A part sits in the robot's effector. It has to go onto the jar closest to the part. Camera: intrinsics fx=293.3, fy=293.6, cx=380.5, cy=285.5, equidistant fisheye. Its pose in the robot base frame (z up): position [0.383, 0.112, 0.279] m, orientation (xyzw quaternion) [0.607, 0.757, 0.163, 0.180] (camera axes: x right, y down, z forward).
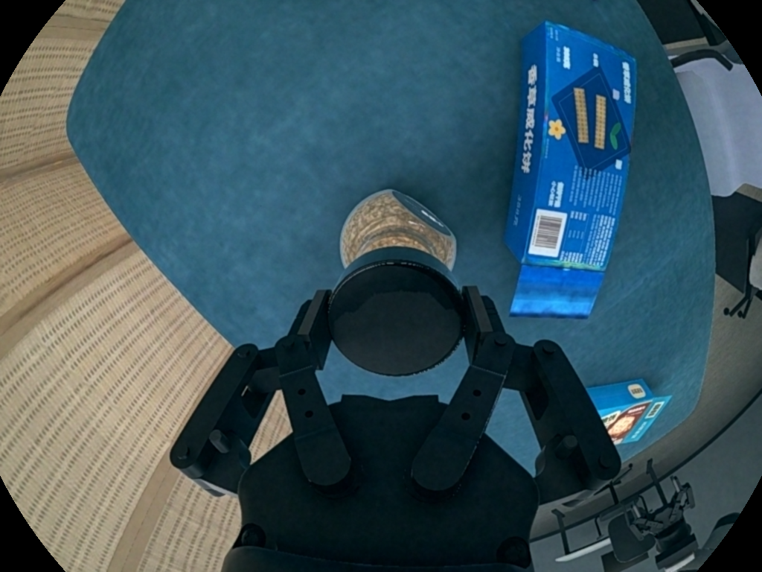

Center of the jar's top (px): x=396, y=275
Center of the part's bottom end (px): x=397, y=306
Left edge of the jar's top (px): x=351, y=272
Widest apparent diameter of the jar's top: 88 px
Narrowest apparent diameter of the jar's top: 79 px
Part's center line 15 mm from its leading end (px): x=396, y=322
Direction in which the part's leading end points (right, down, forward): [0.08, -0.45, 0.89]
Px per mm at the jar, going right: 1.5
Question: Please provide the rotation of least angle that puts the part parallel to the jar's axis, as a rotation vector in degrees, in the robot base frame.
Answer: [0, 1, 0]
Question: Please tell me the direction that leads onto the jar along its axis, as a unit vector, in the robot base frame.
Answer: [0.00, 0.00, -1.00]
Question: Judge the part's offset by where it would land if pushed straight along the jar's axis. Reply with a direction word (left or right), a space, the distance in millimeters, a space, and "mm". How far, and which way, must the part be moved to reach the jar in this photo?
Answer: left 1.7 mm
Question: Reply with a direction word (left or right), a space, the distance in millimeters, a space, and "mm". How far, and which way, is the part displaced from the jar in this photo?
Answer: right 1.7 mm
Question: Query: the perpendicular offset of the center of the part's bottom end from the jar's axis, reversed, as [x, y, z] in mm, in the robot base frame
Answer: [7.3, -0.4, 0.0]
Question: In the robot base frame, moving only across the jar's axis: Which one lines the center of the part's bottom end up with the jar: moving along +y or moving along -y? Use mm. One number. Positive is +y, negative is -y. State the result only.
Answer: -0.4
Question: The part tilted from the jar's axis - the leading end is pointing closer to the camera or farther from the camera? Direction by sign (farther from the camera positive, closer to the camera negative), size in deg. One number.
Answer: 0.7
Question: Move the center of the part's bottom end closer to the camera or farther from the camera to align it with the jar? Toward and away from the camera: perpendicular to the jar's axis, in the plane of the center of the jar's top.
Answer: Farther
